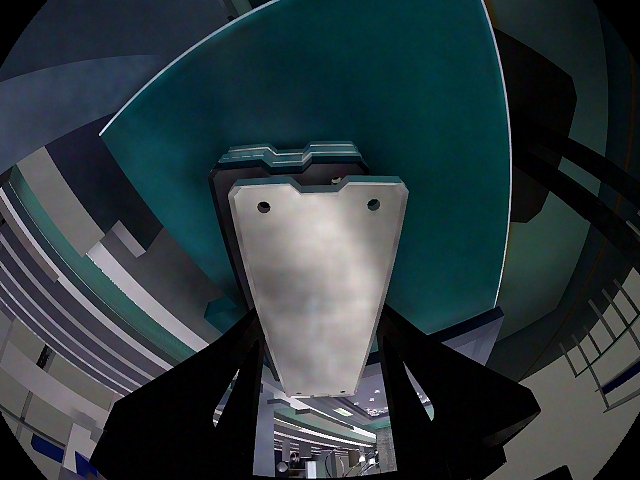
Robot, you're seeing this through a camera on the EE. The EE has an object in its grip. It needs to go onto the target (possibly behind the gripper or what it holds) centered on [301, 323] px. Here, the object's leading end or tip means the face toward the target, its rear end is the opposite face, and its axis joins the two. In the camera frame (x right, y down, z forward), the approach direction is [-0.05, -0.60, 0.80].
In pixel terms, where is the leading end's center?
[320, 338]

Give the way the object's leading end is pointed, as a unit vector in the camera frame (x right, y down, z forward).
[-0.04, -0.59, 0.81]

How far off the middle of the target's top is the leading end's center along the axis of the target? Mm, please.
8.6 mm

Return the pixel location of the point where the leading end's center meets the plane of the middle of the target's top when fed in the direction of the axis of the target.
[319, 324]

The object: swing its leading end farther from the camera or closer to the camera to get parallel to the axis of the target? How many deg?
closer, 1°

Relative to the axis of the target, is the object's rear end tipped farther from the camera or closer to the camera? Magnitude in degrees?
closer, 1°

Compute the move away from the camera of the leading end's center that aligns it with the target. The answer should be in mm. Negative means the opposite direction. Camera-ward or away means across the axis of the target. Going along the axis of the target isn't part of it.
-2.1

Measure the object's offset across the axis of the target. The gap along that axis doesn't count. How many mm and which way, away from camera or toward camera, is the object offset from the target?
2.1 mm away from the camera.

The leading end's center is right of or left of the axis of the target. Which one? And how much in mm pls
right, 9.4 mm

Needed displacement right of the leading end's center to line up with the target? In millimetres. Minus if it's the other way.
-9.4

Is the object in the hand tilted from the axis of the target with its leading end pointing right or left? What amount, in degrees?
right, 1°

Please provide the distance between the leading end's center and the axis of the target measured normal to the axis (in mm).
9.6 mm
